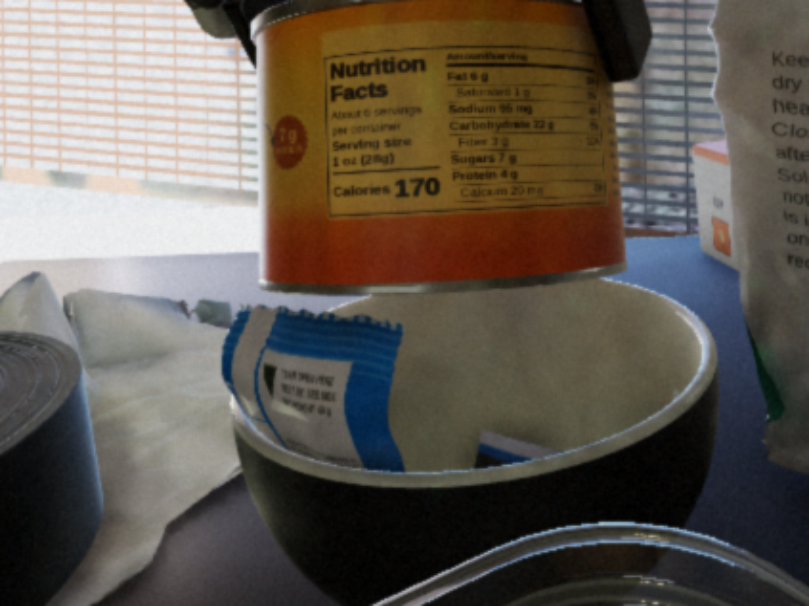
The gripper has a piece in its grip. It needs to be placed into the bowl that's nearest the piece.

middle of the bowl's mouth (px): [471, 349]
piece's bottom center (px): [444, 275]
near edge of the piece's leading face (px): [447, 293]
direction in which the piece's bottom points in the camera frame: [0.05, 0.99, -0.14]
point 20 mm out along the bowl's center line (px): [462, 270]
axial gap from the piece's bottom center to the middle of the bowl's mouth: 22.3 mm
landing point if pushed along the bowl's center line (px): [455, 367]

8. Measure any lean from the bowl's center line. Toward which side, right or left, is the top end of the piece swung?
right

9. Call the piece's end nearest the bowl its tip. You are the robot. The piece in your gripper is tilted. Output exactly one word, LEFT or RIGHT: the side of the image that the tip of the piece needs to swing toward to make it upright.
RIGHT

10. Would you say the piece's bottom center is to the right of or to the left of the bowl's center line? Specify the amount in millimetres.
4.3 mm left

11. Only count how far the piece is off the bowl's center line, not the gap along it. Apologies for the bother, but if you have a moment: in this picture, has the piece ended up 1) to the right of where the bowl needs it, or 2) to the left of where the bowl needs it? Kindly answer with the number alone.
2

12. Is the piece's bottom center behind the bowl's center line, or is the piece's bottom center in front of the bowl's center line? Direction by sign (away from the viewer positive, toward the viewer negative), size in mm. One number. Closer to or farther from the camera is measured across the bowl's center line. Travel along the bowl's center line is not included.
-9.8

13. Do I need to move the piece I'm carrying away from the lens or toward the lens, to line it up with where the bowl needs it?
I need to move it away from the lens.

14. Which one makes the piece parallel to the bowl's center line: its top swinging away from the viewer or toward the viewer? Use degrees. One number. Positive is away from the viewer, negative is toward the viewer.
-13

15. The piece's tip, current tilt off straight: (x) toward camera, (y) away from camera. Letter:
x

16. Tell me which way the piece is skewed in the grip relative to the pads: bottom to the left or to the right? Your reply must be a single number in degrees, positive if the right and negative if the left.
-1
